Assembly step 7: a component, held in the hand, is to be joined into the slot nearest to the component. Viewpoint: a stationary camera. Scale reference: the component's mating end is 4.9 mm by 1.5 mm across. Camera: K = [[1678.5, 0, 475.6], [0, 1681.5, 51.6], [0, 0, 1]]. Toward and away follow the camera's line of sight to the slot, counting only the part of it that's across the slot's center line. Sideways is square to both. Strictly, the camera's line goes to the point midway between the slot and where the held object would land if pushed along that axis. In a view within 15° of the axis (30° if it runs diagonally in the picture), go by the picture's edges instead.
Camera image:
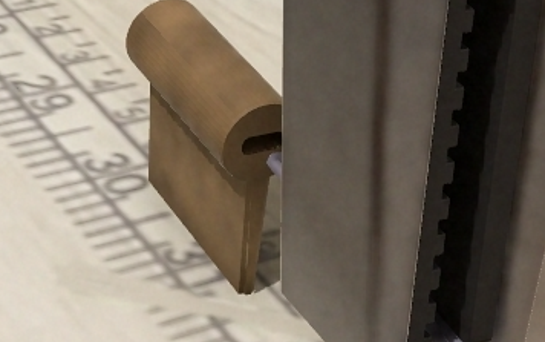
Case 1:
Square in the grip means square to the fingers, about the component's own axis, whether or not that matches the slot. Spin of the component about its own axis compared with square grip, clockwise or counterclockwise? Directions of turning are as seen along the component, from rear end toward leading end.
clockwise

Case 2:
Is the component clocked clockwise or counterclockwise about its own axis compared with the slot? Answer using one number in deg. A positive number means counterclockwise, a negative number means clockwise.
-8

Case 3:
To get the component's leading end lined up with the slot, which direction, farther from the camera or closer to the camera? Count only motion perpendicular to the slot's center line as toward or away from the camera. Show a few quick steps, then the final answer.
Leading end at (277, 154), slot at (263, 143)
Gap along the axis ≈ 5.4 mm
Pushed straight in, it lands at (258, 133)
Its miss has a component of 10.5 px closer to the camera
Scale that way ≈ 5.76 px/mm
Offset = 10.5 / 5.76 = 1.8 mm
So: farther
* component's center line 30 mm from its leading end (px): (400, 291)
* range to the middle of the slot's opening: 21.8 cm
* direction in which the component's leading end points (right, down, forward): [-0.55, -0.47, 0.69]
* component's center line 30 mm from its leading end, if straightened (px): (400, 289)
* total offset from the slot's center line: 1.9 mm
